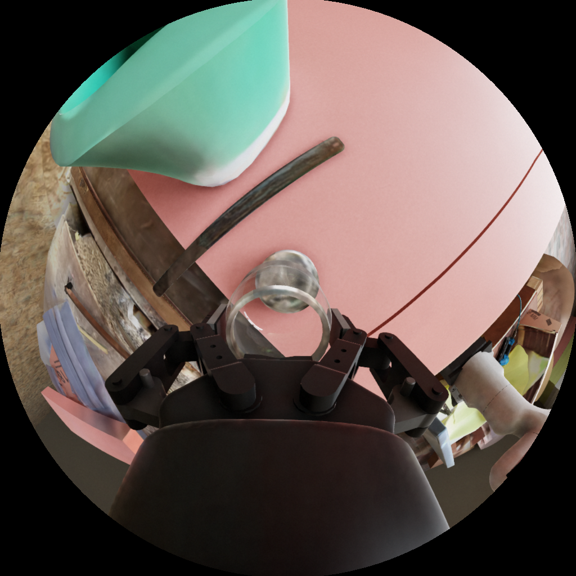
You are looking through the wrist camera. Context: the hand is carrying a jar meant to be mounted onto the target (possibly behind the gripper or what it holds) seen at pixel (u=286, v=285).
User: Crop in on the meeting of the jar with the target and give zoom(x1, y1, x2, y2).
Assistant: zoom(240, 250, 350, 360)
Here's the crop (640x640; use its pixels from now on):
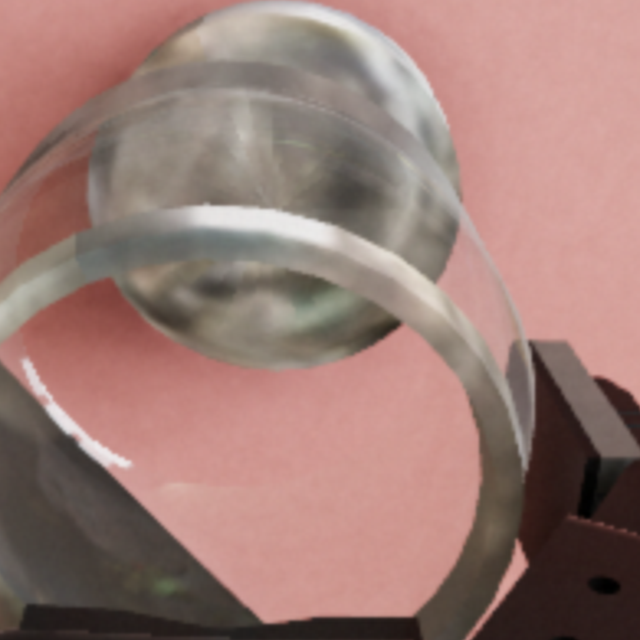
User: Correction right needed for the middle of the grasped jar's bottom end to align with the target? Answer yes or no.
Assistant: yes
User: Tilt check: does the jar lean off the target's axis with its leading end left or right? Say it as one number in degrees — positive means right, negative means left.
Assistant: -4
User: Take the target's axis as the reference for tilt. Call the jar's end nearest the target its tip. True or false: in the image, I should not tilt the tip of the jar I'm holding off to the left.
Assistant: True
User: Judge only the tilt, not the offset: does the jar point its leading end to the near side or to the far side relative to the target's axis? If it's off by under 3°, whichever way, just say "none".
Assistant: none
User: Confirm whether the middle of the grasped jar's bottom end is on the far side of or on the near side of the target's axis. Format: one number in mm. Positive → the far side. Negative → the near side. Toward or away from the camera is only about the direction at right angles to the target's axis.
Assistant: 4.3
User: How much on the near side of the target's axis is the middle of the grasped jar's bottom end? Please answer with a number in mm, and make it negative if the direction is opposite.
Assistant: -4.3
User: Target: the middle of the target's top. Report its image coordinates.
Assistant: [270, 209]
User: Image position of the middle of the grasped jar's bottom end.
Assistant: [231, 298]
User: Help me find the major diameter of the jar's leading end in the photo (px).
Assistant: 457
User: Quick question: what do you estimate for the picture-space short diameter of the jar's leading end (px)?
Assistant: 421
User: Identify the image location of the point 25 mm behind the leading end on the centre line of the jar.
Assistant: [226, 367]
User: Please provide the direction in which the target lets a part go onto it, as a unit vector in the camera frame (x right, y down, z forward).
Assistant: [0.05, -0.32, 0.95]
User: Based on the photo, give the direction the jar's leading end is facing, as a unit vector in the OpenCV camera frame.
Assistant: [-0.01, -0.31, 0.95]
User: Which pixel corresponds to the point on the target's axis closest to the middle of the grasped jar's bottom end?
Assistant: [257, 277]
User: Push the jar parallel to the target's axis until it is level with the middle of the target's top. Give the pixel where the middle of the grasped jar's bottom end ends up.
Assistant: [247, 227]
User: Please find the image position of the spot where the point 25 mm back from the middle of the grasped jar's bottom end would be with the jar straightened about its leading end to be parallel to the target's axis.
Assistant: [214, 369]
